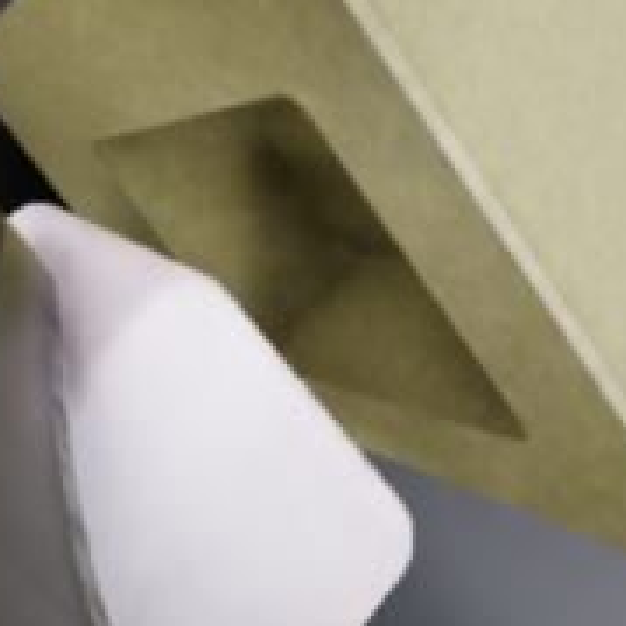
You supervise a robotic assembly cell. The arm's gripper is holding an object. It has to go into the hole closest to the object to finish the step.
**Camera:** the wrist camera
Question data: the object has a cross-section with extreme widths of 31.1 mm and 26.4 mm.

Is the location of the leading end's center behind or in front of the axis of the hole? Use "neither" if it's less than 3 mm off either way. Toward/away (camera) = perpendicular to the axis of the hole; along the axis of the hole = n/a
neither
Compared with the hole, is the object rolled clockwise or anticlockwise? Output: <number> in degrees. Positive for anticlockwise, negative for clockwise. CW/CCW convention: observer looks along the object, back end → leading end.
-6
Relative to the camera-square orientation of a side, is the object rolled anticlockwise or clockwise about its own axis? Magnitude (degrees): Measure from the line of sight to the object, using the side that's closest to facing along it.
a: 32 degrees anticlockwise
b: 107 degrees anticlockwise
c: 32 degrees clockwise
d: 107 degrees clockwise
c
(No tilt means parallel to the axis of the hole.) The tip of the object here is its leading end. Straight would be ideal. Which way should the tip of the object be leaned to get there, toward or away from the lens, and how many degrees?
Away from the lens, 8°
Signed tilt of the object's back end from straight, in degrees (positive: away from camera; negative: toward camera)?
+8°
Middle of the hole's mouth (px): [268, 264]
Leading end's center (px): [204, 332]
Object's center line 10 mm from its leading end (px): [112, 432]
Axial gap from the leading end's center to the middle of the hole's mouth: 7.7 mm
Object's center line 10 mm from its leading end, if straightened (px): [111, 429]
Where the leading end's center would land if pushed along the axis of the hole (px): [268, 265]
